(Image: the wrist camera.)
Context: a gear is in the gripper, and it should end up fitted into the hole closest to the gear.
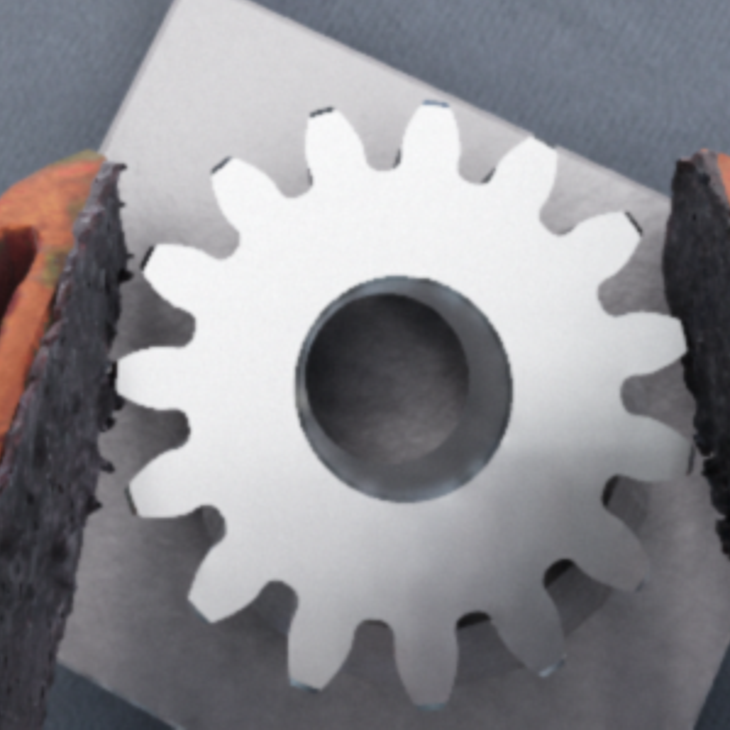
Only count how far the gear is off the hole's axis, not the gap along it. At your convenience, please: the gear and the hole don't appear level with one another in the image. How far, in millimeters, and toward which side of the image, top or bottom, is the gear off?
Toward the top, 6.8 mm
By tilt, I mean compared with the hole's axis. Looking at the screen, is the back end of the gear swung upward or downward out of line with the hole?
upward
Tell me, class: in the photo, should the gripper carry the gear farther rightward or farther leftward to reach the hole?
It should carry it farther rightward.
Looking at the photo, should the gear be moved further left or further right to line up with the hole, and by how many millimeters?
Further right, 3.0 mm
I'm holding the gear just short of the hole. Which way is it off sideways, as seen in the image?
Left.
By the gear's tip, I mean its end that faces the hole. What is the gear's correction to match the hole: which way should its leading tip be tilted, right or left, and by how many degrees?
Right, 3 degrees
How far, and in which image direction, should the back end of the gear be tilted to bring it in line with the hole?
3° to the left
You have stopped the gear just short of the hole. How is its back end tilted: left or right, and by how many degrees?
Right, 3°
